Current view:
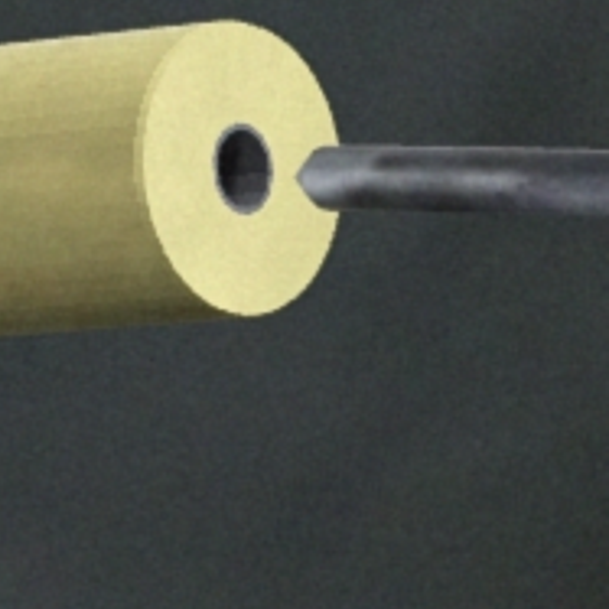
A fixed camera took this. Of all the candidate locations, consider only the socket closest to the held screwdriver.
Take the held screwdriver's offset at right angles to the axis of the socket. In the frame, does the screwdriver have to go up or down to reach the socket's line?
It has to go up in the frame.
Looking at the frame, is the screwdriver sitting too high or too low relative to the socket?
Too low
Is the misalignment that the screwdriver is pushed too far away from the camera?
No
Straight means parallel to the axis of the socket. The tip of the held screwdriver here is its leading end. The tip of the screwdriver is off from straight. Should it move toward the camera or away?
toward
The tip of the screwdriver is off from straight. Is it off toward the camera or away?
away
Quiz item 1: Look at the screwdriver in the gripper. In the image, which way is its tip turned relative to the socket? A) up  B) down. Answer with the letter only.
A
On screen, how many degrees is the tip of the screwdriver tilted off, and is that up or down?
4°, up
